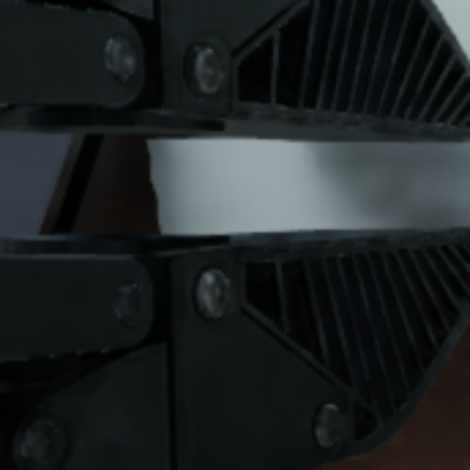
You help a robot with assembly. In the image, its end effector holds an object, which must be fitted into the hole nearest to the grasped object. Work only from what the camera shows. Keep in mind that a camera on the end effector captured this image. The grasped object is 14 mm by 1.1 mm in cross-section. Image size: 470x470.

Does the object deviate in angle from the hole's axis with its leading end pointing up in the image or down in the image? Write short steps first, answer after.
Leading end at [155, 188]
30 mm back along its center line: [359, 187]
If it were straight, that would be at [368, 237]
The difference has a component of 45.7 px up in the image
At about 7.2 px/mm, that's 45.7 / 7.2 = 6.3 mm
Its back end leans asin(6.3 / 30) = 12° that way, so its leading end points down in the image
So: down
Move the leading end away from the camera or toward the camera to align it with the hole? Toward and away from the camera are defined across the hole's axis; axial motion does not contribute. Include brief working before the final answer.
Leading end at [155, 188], hole at [79, 179]
Gap along the axis ≈ 5.2 mm
Pushed straight in, it lands at [117, 179]
Its miss has a component of 36.3 px away from the camera
Scale that way ≈ 3.96 px/mm
Offset = 36.3 / 3.96 = 9.2 mm
So: toward
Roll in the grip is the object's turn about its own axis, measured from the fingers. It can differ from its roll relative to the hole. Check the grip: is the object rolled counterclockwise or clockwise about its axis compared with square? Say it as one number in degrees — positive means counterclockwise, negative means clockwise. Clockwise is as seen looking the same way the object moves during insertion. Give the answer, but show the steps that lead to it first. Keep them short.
Across its leading end, its midline runs from [146, 138] to [163, 237]
Square in the fingers, that would run from [153, 138] to [156, 238]
So it's rolled about 11° counterclockwise
So: 11
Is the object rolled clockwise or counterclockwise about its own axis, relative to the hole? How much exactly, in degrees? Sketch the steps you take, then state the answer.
Across its leading end, its midline runs from [146, 138] to [163, 237]
Matched to the hole, that would run from [161, 140] to [148, 237]
So it's rolled about 25° counterclockwise
So: counterclockwise, 25°
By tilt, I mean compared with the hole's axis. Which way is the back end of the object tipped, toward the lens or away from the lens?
Toward the lens
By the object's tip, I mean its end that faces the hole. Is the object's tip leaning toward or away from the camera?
It's leaning away from the camera.
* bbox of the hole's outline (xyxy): [49, 114, 108, 245]
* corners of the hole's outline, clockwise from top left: [92, 114], [108, 123], [66, 245], [49, 239]
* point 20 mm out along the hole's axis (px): [230, 214]
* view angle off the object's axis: 55°
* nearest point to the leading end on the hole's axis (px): [119, 189]
